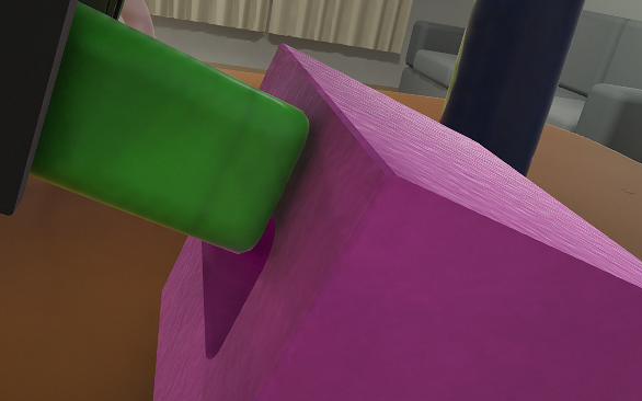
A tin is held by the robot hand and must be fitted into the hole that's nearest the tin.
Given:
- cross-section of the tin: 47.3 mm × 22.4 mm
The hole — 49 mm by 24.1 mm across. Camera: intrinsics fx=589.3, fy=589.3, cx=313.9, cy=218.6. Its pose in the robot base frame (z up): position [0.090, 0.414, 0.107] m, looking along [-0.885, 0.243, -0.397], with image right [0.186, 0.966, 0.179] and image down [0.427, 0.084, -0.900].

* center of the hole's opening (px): [230, 231]
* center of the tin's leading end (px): [256, 162]
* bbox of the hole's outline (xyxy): [201, 130, 279, 374]
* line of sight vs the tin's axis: 77 degrees
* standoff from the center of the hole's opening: 0.7 mm
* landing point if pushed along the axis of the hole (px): [260, 163]
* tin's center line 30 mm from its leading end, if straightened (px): [81, 87]
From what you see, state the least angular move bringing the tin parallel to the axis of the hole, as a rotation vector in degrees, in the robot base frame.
[0, 0, 1]
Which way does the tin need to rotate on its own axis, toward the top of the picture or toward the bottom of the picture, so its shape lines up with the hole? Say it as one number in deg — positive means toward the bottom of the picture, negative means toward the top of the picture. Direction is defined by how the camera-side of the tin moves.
10
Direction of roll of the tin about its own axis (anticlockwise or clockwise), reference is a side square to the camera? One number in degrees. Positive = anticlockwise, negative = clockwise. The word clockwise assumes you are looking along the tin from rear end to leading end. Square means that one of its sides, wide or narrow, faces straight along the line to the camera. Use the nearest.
-6
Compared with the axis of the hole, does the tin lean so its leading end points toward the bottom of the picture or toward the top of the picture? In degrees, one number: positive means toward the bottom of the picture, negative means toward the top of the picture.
1
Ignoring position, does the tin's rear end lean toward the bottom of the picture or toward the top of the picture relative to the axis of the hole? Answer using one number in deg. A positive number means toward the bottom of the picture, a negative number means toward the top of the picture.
-1
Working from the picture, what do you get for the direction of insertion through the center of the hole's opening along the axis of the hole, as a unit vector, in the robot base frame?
[0.00, 0.95, -0.30]
